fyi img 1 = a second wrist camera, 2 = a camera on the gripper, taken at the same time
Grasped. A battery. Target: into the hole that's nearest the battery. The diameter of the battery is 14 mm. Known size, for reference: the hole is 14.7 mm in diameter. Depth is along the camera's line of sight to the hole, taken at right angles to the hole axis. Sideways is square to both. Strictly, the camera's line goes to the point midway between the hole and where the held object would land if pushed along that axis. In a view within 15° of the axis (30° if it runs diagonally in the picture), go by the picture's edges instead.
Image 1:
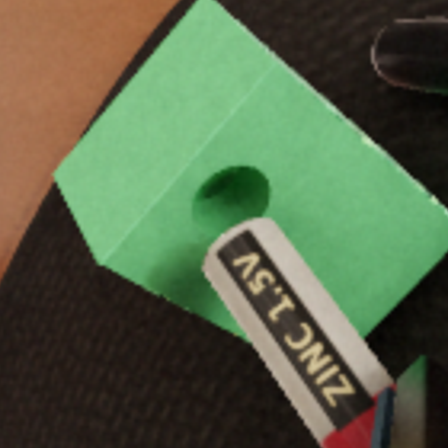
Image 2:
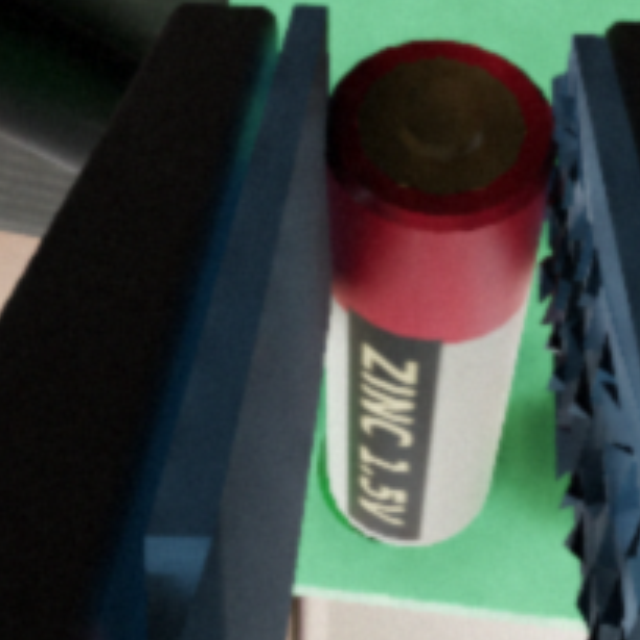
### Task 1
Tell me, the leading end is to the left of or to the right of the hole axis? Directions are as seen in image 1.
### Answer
Left
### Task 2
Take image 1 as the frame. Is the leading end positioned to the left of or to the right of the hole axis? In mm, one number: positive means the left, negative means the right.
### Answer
3.3
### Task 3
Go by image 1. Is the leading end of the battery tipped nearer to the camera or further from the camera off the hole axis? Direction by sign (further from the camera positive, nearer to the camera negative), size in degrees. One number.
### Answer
-19
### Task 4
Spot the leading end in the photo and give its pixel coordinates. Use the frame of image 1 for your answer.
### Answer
(237, 243)
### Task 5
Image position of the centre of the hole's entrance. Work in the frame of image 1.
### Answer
(231, 202)
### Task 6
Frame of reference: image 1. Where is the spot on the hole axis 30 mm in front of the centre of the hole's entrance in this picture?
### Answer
(312, 309)
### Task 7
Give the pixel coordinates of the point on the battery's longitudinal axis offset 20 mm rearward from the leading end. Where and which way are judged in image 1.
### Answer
(304, 338)
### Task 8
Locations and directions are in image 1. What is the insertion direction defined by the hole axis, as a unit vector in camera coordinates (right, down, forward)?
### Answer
[-0.42, -0.57, 0.71]
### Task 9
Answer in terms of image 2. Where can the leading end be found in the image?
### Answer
(409, 476)
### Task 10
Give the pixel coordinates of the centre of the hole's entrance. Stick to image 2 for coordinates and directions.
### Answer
(394, 465)
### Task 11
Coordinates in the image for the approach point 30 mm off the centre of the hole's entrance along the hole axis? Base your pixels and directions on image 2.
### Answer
(346, 411)
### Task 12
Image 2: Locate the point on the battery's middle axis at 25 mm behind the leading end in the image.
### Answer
(422, 333)
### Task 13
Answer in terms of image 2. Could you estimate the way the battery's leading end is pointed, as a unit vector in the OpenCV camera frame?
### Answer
[-0.09, 0.43, 0.90]
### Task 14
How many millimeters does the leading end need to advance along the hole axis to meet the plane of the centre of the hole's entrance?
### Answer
10.2 mm
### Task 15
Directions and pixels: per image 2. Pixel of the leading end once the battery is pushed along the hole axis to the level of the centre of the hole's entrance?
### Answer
(421, 490)
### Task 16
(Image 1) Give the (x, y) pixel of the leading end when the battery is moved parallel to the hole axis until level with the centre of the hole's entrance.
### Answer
(212, 210)
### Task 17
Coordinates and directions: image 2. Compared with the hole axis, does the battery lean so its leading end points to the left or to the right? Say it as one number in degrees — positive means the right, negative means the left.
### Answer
-8
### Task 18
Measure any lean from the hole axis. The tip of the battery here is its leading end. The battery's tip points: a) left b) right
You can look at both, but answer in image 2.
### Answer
a
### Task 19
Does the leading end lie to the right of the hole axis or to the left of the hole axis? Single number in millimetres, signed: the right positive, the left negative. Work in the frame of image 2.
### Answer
2.5
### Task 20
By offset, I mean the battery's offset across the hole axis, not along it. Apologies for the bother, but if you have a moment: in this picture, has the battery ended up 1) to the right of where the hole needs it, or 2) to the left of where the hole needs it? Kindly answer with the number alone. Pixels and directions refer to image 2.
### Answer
1
